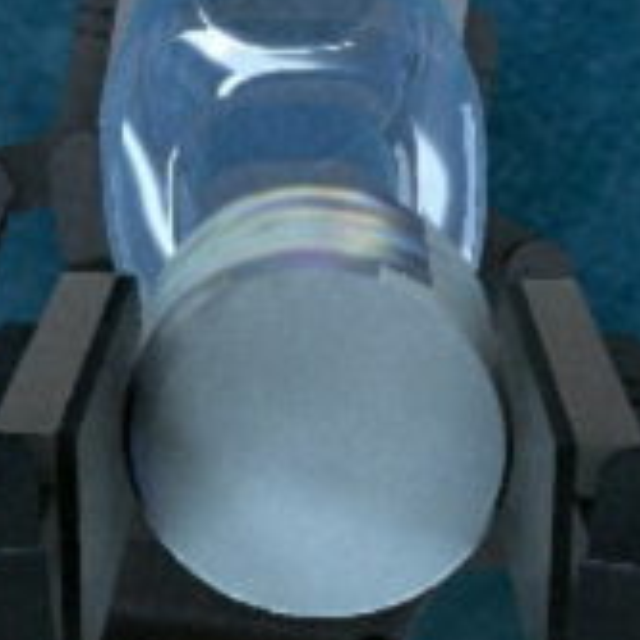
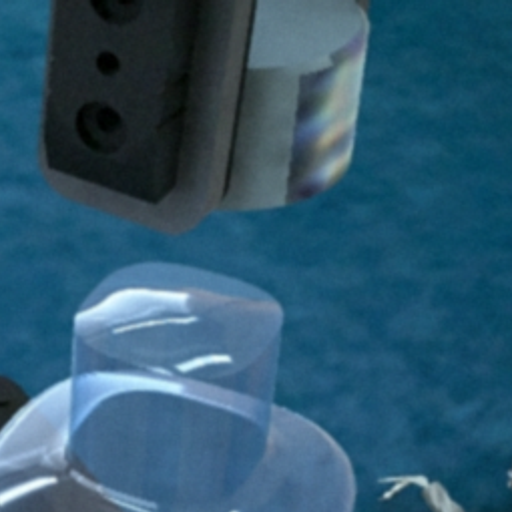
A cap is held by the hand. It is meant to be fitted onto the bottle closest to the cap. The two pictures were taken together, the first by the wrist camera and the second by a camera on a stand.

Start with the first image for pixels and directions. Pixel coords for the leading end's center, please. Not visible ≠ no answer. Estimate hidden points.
(318, 352)
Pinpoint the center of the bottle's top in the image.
(295, 270)
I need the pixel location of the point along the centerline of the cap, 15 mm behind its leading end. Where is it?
(318, 430)
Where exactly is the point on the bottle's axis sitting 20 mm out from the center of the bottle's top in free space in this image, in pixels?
(297, 349)
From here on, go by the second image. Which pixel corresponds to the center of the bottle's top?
(178, 317)
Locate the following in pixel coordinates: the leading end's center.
(212, 143)
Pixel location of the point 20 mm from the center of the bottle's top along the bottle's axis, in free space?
(188, 187)
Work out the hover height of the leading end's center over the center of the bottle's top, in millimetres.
28.4 mm
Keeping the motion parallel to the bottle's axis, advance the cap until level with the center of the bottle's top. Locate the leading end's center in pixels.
(197, 331)
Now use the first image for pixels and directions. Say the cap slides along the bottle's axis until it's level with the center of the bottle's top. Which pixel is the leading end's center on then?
(312, 239)
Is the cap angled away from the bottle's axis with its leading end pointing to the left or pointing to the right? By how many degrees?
right, 1°
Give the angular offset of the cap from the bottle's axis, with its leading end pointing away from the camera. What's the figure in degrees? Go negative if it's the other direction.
0
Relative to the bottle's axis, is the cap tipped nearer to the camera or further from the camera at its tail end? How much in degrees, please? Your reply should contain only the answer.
0°
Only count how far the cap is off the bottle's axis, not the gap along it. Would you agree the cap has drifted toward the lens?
Yes
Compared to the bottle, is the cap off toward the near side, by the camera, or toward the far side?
Toward the near side, 3.6 mm.
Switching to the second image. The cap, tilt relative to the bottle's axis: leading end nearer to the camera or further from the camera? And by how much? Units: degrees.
nearer, 1°
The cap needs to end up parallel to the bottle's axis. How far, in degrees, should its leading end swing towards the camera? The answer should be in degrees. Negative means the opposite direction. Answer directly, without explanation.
-1
